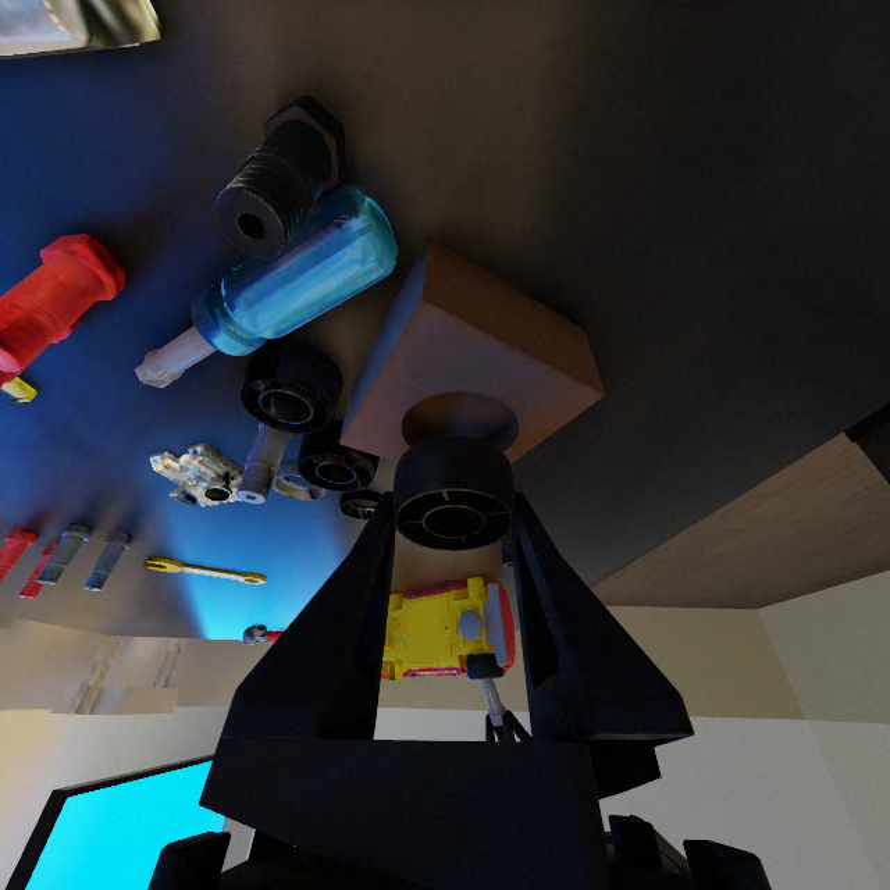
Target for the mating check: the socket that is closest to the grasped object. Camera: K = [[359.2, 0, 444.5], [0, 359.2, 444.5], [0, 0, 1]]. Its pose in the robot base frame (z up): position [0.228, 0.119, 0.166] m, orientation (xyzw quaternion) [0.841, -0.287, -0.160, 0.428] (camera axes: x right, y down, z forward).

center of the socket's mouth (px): [459, 432]
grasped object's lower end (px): [453, 474]
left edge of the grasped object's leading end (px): [396, 474]
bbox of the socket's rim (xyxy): [401, 391, 518, 463]
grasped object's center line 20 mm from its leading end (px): [453, 516]
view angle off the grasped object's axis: 52°
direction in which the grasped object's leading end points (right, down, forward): [0.01, -0.74, 0.68]
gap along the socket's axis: 16.4 mm
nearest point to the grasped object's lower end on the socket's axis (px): [459, 465]
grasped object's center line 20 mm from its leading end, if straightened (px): [452, 519]
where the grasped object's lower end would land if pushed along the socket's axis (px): [453, 441]
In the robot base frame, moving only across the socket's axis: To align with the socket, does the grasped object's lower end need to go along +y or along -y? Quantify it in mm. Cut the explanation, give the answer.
+y, 3.8 mm
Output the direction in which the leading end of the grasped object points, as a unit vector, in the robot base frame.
[-0.09, -0.09, -0.99]
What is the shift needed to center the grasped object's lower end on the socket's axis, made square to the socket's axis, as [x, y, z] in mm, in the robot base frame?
[6.0, 3.8, 0.0]
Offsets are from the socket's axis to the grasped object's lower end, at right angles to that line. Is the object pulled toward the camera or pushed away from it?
pushed
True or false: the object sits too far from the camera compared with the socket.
True
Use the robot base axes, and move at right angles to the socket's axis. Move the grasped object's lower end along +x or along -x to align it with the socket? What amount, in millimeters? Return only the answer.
+x, 6.0 mm
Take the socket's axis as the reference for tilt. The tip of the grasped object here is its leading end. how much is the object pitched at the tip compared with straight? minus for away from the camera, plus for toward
-7°
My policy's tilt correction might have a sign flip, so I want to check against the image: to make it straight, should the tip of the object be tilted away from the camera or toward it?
The tip should be tilted toward the camera.
